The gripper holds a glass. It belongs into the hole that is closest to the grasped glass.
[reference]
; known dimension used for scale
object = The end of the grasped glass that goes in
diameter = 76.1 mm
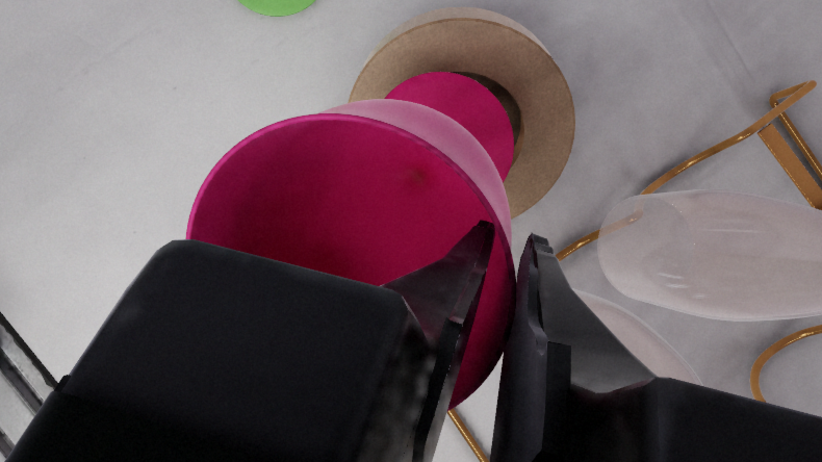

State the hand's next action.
Tilt the glass's rear end 8° right and 12° farther from the camera, pivoting on its leading end. Shift the glass 10.3 mm right and 12.5 mm farther from the camera. Then push it straight in.

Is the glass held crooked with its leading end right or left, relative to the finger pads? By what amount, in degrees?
left, 2°
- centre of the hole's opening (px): (458, 135)
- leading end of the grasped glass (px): (440, 145)
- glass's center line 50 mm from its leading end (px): (423, 168)
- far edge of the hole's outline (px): (459, 192)
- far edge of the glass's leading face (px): (440, 214)
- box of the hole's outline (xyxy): [393, 71, 524, 192]
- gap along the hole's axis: 42.5 mm
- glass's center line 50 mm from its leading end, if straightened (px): (439, 191)
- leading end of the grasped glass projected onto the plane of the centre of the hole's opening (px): (440, 116)
